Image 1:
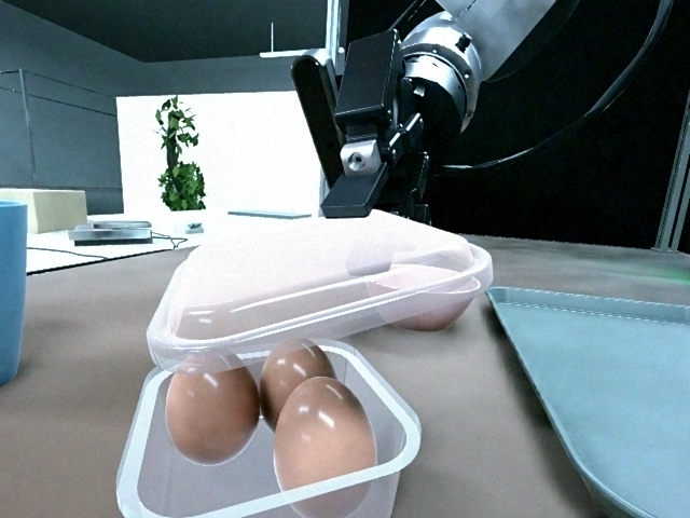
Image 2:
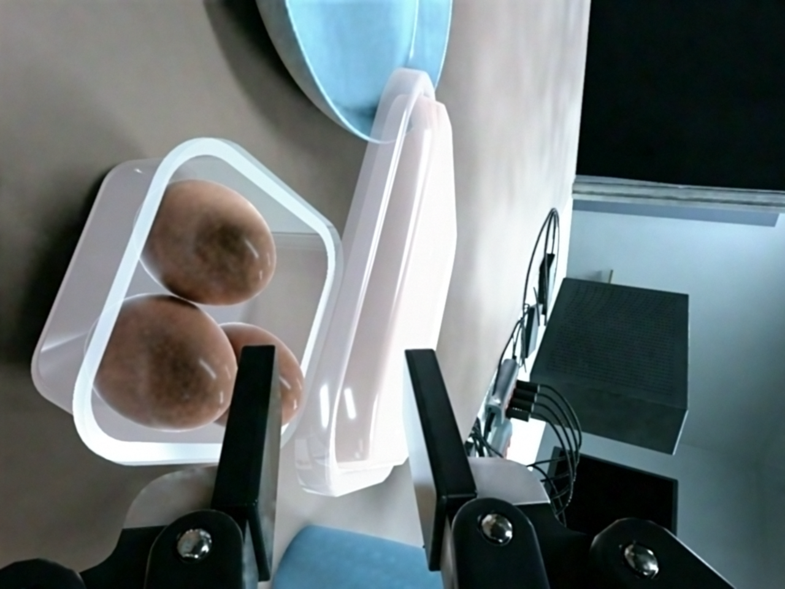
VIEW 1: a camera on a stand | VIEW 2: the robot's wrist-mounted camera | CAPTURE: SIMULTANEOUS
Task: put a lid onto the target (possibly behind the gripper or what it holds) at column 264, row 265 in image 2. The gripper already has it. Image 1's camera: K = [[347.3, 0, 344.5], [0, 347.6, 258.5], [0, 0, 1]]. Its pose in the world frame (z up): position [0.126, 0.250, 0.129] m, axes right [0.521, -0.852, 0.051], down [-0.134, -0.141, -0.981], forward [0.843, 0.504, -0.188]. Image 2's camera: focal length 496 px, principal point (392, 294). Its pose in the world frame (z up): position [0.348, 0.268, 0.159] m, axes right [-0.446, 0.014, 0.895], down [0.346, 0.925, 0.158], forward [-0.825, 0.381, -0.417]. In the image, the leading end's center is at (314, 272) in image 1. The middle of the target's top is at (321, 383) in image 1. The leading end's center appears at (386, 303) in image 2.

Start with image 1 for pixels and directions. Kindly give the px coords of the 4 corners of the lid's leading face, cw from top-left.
(184, 266), (384, 223), (529, 281), (131, 400)

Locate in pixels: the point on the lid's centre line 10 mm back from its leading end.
(309, 247)

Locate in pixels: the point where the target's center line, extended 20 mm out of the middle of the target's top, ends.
(323, 335)

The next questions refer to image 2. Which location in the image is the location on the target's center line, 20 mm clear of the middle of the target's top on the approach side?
(315, 274)

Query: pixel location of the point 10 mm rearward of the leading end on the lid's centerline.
(420, 309)

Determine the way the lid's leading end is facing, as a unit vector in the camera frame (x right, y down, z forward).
[-0.97, -0.17, 0.20]

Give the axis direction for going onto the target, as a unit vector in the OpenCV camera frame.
[-0.90, -0.16, 0.42]

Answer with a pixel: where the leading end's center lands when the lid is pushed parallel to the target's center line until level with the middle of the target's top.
(266, 281)

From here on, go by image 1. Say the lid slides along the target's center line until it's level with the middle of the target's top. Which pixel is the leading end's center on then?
(310, 378)

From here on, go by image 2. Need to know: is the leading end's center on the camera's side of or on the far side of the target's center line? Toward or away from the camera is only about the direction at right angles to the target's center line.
far side

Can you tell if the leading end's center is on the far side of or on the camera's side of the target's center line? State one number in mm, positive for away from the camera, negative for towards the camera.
+2.5

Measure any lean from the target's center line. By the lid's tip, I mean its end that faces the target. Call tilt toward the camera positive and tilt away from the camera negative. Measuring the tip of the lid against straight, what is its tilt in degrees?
+13°

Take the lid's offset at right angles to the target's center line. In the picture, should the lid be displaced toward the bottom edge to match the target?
No
